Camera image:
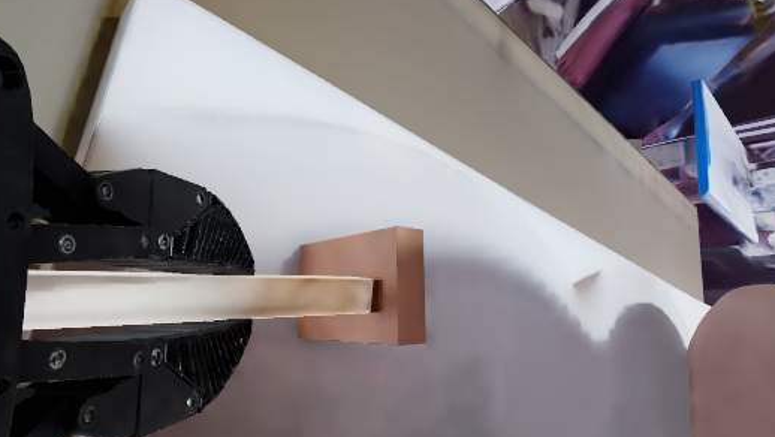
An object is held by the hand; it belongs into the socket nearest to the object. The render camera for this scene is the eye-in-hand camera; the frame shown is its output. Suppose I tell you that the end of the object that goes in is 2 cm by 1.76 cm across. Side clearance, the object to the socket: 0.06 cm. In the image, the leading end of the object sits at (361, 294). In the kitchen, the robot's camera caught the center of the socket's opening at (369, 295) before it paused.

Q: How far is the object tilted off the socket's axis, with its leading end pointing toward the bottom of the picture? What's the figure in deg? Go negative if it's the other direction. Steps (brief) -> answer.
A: Leading end at (361, 294)
50 mm back along its center line: (275, 294)
If it were straight, that would be at (277, 293)
The difference has a component of 1.2 px toward the bottom of the picture
At about 2.19 px/mm, that's 1.2 / 2.19 = 0.5 mm
Its tail end leans asin(0.5 / 50) = 1° that way, so its leading end points toward the top of the picture
Answer: -1
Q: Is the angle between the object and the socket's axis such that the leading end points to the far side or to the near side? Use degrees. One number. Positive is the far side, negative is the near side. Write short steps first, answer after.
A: If it were straight, the object would be seen about 50° from end-on
It's seen about 52° from end-on
Its tail end leans 52 - 50 = 2° to the far side, so its leading end points to the near side
Answer: -2
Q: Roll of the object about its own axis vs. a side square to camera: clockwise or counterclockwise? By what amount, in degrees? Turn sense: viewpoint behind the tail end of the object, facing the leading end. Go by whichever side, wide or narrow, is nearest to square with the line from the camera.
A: 6° clockwise
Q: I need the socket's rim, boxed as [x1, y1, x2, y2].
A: [356, 276, 382, 313]
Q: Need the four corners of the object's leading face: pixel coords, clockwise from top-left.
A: (352, 276), (374, 279), (372, 313), (349, 308)
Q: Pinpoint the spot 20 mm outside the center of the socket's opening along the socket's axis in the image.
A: (339, 294)
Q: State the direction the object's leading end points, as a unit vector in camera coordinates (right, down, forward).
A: [0.76, 0.08, 0.65]
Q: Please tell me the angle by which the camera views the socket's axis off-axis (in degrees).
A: 49
